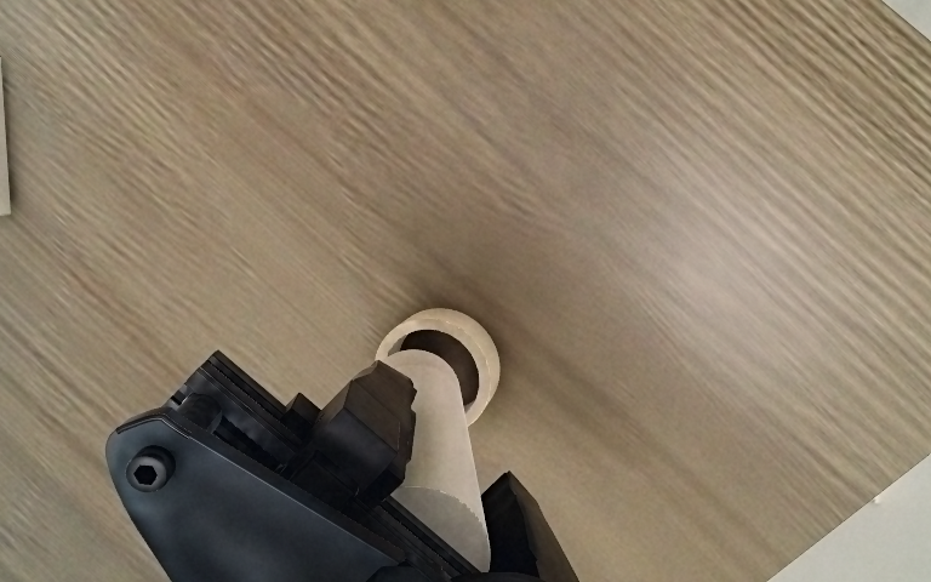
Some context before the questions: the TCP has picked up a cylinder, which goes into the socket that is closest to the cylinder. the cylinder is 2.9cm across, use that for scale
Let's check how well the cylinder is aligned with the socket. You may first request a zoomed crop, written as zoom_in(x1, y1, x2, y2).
zoom_in(120, 162, 540, 582)
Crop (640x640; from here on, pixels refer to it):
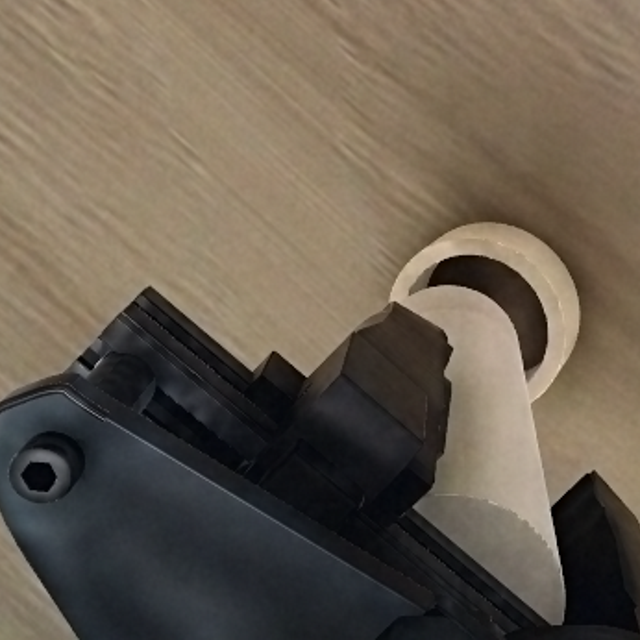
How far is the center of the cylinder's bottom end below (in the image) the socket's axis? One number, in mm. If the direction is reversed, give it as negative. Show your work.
Leading end at [447, 354], socket at [474, 328]
Gap along the axis ≈ 17.4 mm
Pushed straight in, it lands at [473, 327]
Its miss has a component of 0.5 px up in the image
Scale that way ≈ 4.4 px/mm
Offset = 0.5 / 4.4 = 0.1 mm
Answer: -0.1
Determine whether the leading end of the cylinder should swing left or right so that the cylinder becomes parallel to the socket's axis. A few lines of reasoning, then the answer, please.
Leading end at [447, 354]
50 mm back along its center line: [446, 461]
If it were straight, that would be at [344, 462]
The difference has a component of 96.9 px right
At about 6.06 px/mm, that's 96.9 / 6.06 = 16.0 mm
Its back end leans asin(16.0 / 50) = 19° that way, so its leading end points left
Answer: right
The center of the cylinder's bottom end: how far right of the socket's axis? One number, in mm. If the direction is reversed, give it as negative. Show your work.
Leading end at [447, 354], socket at [474, 328]
Gap along the axis ≈ 17.4 mm
Pushed straight in, it lands at [473, 327]
Its miss has a component of 0.9 px left
Scale that way ≈ 4.42 px/mm
Offset = 0.9 / 4.42 = 0.2 mm
Answer: -0.2
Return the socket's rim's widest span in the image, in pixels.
151 px
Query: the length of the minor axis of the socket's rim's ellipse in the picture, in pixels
136 px
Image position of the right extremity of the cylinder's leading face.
[519, 353]
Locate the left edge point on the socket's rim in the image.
[403, 322]
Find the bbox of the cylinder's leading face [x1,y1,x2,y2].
[374, 284, 519, 422]
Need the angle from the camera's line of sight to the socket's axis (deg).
25°
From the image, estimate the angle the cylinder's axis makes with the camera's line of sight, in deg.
19°
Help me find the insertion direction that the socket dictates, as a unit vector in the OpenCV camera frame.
[0.25, -0.19, 0.95]
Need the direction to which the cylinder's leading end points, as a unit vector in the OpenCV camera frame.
[-0.07, -0.18, 0.98]
